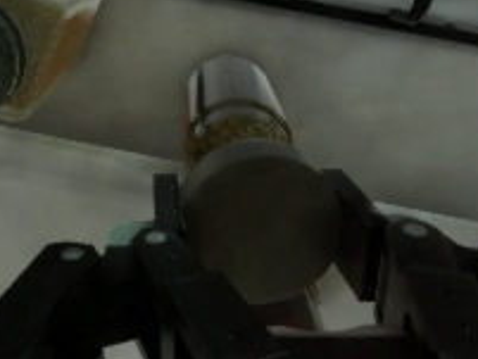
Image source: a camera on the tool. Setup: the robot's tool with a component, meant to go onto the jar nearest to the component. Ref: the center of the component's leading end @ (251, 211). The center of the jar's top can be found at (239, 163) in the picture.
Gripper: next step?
Swing the component's back end 7 deg to the left, pivoting on its leading end. Shift the component 1.0 mm to the left and 4.6 mm further from the camera. Then push it straight on.
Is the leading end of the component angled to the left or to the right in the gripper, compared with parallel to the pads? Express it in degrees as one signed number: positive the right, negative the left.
0
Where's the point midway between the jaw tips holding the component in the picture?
(243, 198)
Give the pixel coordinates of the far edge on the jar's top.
(248, 209)
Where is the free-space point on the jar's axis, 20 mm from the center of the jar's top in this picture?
(243, 188)
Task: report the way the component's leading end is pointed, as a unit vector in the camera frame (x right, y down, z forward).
[0.01, -0.28, 0.96]
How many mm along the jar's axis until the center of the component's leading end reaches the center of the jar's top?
44.0 mm
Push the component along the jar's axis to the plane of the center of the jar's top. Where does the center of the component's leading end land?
(240, 151)
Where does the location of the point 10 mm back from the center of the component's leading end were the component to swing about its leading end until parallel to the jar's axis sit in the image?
(254, 229)
